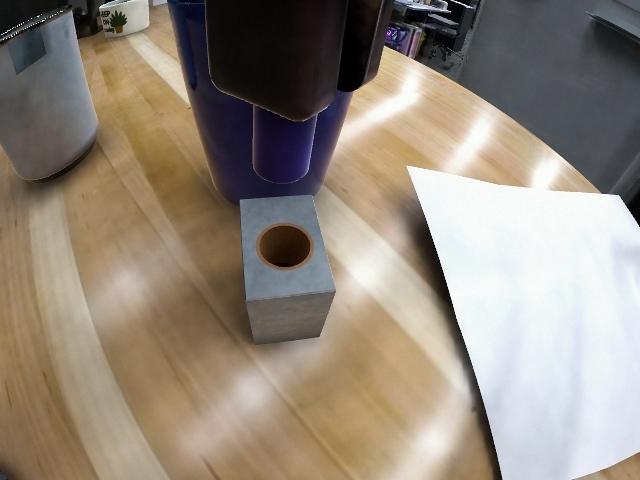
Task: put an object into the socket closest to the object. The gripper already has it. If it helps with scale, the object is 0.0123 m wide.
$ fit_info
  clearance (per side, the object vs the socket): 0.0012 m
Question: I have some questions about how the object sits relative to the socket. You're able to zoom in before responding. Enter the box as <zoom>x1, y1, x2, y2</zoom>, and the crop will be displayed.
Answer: <zoom>160, 90, 390, 320</zoom>
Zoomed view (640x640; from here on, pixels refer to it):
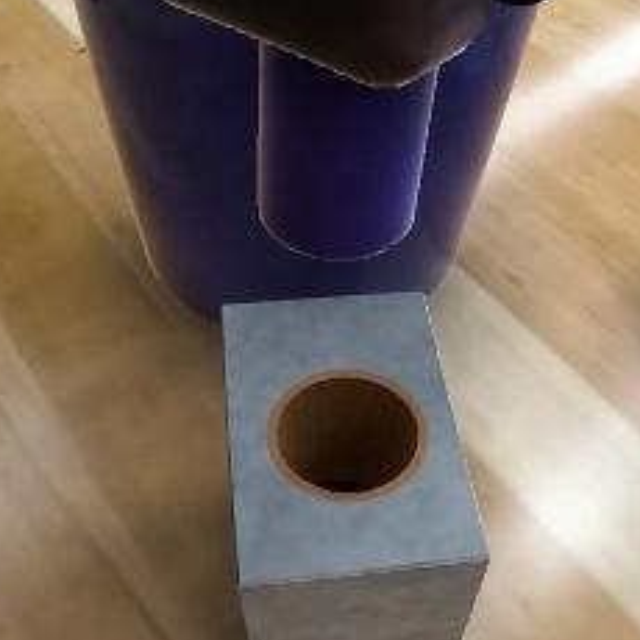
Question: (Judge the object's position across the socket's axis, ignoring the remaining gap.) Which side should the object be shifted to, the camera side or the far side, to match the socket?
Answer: The camera side, 1 mm.
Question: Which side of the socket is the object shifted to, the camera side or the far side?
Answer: The far side, 1 mm.
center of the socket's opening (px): [347, 432]
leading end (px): [336, 211]
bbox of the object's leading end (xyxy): [258, 166, 413, 264]
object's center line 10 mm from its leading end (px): [344, 106]
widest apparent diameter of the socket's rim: 142 px
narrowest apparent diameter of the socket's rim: 115 px
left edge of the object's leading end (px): [258, 207]
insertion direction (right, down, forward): [-0.12, 0.60, 0.79]
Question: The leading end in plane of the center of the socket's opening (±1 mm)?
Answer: no
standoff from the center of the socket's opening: 29 mm
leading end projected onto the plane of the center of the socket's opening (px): [329, 426]
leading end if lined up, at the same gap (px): [360, 218]
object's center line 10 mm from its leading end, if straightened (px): [341, 106]
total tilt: 1°
